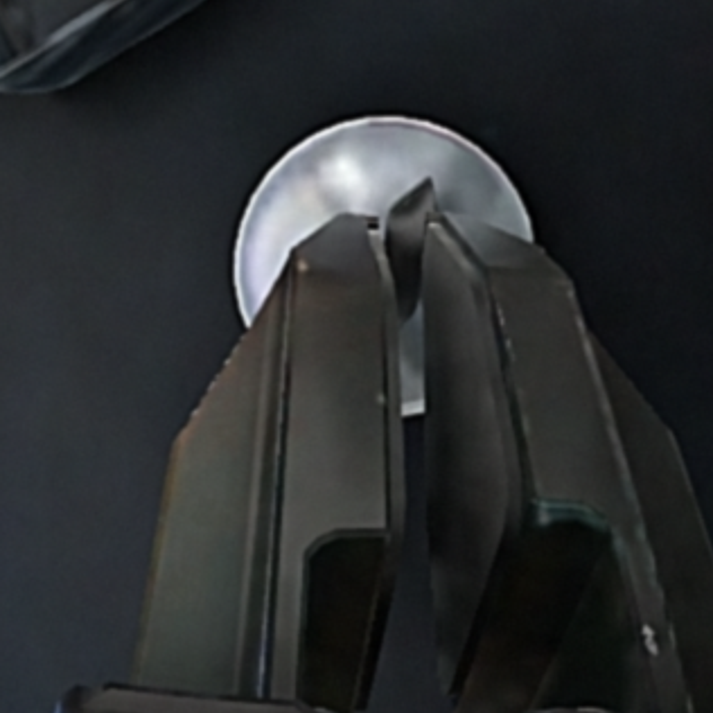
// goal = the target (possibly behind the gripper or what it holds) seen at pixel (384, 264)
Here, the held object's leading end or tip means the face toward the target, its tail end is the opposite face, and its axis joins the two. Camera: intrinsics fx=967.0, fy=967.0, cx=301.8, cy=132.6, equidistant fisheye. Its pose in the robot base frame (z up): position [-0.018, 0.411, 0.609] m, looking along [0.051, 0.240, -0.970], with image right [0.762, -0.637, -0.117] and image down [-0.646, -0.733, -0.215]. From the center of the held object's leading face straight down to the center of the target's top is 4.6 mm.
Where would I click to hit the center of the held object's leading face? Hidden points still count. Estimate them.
[405, 255]
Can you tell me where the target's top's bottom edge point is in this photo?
[385, 414]
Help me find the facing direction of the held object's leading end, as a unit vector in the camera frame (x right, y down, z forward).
[0.02, -0.13, 0.99]
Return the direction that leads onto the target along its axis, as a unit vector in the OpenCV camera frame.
[0.12, 0.22, 0.97]
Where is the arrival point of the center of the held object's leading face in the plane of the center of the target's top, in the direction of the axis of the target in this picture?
[405, 258]
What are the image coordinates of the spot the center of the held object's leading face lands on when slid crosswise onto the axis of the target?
[383, 260]
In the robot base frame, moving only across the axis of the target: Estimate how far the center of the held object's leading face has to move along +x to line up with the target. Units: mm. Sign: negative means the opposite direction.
-2
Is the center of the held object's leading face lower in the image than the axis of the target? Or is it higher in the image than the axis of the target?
Higher
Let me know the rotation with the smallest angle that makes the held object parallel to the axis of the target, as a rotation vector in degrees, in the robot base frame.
[-19, 9, 0]
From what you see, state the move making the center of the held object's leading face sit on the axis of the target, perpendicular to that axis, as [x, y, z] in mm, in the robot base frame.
[-2.3, 1.2, 0.0]
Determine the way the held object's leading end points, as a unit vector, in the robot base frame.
[0.15, 0.32, -0.94]
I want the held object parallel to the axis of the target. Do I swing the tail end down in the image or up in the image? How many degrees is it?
Unclear from this view: probably between 35.0° up and 6.0° up. I'd look again from closer, or from another side.
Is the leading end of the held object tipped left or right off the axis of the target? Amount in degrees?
Unclear from this view: somewhere between 22.0° left and 7.0° right. A closer look or another angle would help.
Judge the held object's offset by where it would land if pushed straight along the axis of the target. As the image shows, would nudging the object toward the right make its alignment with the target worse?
Yes
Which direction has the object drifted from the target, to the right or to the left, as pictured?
It has drifted to the right.
